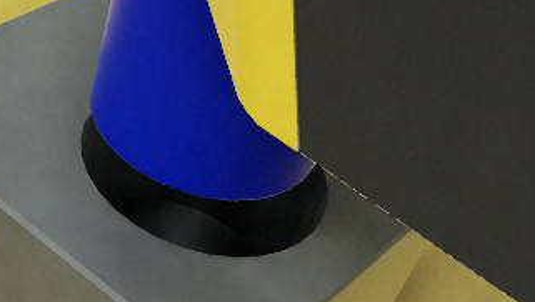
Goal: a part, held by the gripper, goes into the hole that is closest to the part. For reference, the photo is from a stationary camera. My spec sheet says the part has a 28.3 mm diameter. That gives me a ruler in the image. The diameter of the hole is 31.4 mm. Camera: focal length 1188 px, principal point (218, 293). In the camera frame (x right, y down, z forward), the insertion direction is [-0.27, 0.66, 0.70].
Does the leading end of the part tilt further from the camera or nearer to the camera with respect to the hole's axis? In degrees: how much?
1 degree nearer
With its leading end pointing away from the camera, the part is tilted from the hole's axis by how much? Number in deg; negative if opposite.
-1
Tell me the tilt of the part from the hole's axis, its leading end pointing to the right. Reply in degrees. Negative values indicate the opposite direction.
1
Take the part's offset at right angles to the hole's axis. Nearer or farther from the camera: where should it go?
nearer
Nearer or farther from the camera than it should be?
farther
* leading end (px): (204, 123)
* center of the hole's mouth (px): (207, 163)
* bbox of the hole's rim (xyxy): [81, 82, 327, 257]
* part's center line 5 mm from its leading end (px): (215, 90)
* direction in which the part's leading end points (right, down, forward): [-0.25, 0.68, 0.69]
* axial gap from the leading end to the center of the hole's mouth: 4.9 mm
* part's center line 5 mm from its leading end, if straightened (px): (215, 91)
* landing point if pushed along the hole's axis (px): (194, 154)
